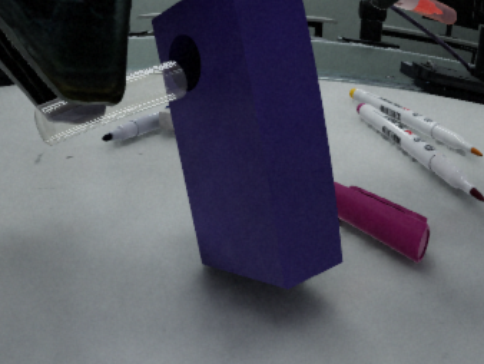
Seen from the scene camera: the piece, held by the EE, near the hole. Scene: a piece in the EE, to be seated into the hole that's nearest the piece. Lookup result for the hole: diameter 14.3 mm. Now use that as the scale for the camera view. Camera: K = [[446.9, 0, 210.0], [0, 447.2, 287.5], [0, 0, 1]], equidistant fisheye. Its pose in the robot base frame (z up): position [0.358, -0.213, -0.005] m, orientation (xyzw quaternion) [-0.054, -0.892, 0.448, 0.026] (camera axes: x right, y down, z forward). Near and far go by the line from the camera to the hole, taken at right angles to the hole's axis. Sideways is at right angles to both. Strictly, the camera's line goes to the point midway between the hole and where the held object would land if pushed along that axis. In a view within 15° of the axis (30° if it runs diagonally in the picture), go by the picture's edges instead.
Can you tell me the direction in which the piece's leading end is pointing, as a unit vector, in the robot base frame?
[-0.83, -0.55, 0.12]

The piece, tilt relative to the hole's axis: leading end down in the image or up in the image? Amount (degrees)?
8° up

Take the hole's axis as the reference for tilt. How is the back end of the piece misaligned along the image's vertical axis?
Tilted down

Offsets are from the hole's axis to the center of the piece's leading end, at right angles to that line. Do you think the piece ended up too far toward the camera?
No

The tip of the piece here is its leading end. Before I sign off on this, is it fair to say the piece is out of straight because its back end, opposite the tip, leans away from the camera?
No

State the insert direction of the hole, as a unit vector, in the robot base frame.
[-0.88, -0.48, 0.00]

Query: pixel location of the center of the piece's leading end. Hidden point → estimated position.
(174, 79)

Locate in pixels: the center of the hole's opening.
(184, 62)

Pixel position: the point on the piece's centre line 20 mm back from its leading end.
(103, 103)

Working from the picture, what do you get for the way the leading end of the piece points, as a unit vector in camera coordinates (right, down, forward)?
[0.76, -0.48, 0.44]

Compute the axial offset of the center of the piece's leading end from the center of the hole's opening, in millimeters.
1.9

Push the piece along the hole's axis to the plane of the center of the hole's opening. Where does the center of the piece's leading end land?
(181, 78)

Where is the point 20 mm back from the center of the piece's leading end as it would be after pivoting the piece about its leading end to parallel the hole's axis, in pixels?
(98, 92)

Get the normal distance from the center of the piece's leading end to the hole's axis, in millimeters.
4.5
